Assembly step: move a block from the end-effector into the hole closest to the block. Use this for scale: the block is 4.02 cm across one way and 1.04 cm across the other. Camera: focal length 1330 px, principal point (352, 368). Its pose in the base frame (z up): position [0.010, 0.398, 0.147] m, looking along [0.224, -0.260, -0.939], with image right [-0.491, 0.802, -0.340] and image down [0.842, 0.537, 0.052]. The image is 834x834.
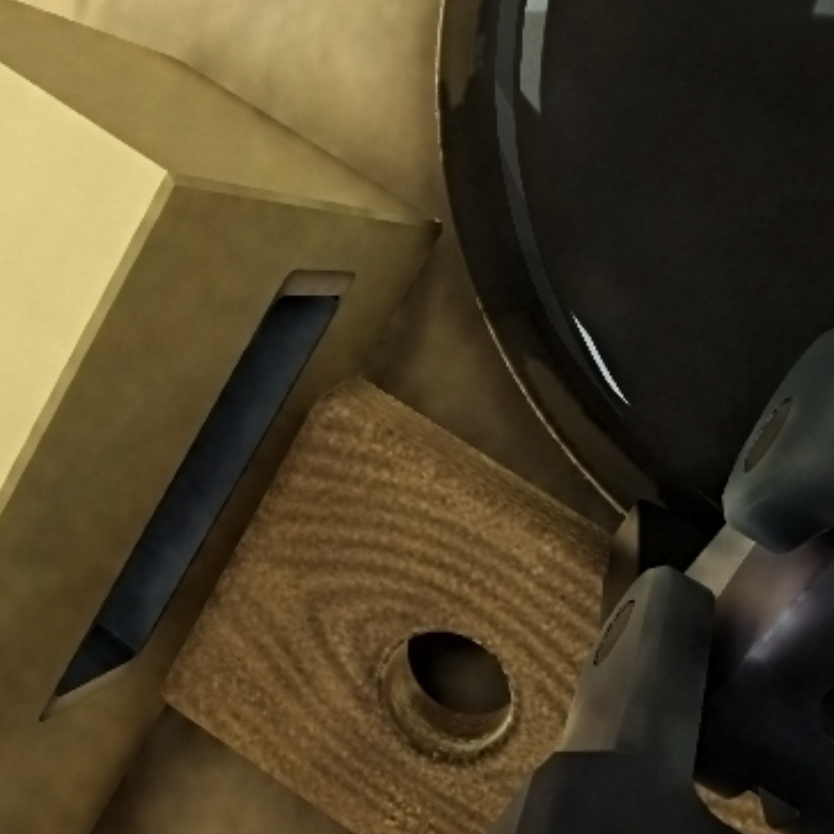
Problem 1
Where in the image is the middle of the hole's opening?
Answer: (200, 494)
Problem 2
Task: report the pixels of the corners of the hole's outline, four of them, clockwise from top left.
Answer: (279, 295), (342, 295), (134, 658), (52, 701)
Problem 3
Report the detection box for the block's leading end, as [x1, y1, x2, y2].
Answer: [153, 369, 351, 697]
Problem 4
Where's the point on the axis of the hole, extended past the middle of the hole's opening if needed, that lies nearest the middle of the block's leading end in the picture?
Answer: (229, 515)
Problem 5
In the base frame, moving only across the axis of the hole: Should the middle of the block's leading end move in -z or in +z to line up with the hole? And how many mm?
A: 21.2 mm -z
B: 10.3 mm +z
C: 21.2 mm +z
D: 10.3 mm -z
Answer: B
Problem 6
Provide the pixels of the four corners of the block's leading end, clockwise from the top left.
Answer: (319, 389), (351, 369), (193, 659), (153, 697)
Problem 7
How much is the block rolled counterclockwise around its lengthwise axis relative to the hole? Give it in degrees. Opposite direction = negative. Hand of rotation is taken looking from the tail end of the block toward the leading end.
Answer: 6.0
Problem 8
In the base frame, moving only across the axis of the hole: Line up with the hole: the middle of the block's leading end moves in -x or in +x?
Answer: -x
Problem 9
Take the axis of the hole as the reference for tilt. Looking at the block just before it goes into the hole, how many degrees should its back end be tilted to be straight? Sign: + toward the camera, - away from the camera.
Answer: +5.3°
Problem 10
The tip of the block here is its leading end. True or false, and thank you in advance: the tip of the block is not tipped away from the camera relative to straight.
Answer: True
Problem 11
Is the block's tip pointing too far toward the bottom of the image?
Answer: Yes
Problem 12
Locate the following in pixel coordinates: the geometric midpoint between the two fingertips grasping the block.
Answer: (600, 744)
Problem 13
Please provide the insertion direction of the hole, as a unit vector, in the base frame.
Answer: [0.00, -1.00, 0.00]
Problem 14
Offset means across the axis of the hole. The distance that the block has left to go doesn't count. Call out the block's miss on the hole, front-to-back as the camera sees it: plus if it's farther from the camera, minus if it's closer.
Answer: +11.2 mm
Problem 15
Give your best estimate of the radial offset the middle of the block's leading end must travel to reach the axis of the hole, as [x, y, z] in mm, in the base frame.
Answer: [-4.5, 0.0, 10.3]
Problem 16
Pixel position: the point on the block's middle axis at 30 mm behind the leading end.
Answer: (492, 694)
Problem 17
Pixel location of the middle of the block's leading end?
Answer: (251, 535)
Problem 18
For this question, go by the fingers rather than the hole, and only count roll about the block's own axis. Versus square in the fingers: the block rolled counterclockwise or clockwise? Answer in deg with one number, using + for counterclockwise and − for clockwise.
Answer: 4.8
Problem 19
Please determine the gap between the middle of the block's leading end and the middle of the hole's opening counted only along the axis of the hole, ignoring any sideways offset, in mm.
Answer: 3.8 mm
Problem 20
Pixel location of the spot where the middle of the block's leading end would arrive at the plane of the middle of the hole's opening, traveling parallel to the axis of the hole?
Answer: (223, 515)
